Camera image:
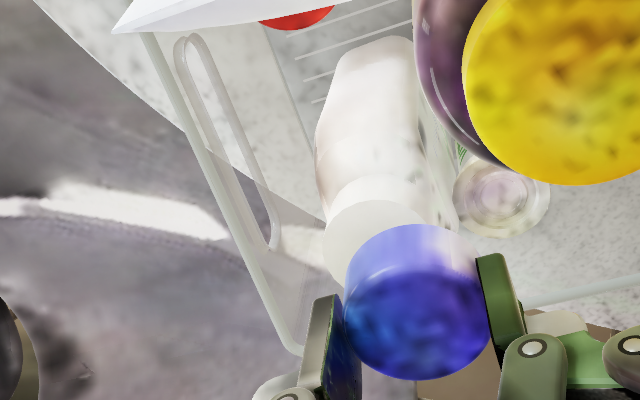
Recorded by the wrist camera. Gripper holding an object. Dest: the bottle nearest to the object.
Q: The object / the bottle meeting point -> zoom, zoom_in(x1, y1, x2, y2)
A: zoom_in(240, 60, 550, 370)
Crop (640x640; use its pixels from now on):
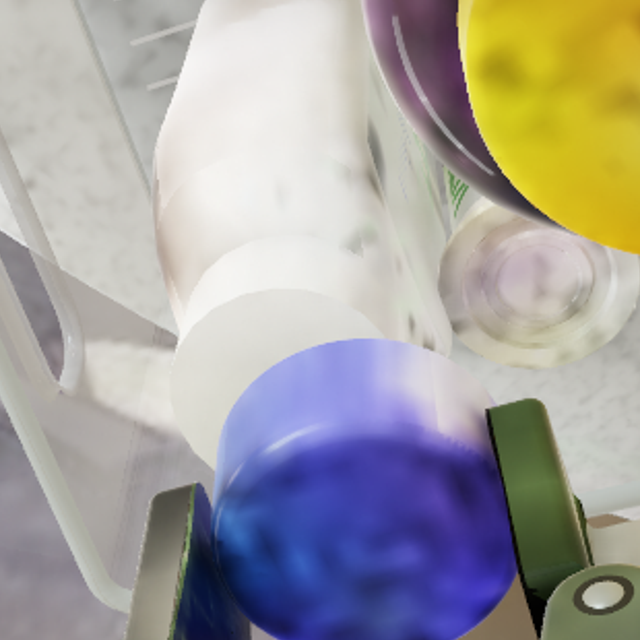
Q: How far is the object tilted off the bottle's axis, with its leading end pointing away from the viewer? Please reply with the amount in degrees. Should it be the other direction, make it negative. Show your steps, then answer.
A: Leading end at [362, 462]
10 mm back along its center line: [366, 513]
If it were straight, that would be at [363, 507]
The difference has a component of 6.3 px away from the viewer
At about 6.56 px/mm, that's 6.3 / 6.56 = 1.0 mm
Its tail end leans asin(1.0 / 10) = 6° that way, so its leading end points toward the viewer
Answer: -6
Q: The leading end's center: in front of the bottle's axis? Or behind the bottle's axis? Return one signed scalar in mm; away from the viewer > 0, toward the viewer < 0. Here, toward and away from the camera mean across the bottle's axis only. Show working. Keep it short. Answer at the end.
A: Leading end at [362, 462], bottle at [287, 396]
Gap along the axis ≈ 29.4 mm
Pushed straight on, it lands at [360, 348]
Its miss has a component of 49.5 px toward the viewer
Scale that way ≈ 5.8 px/mm
Offset = 49.5 / 5.8 = 8.5 mm
Answer: -8.5
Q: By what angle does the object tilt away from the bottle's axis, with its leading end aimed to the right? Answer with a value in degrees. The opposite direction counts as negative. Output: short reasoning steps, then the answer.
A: Leading end at [362, 462]
10 mm back along its center line: [366, 513]
If it were straight, that would be at [363, 507]
The difference has a component of 3.1 px to the right
At about 8.09 px/mm, that's 3.1 / 8.09 = 0.4 mm
Its tail end leans asin(0.4 / 10) = 2° that way, so its leading end points to the left
Answer: -2
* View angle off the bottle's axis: 32°
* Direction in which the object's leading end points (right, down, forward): [0.06, -0.55, 0.83]
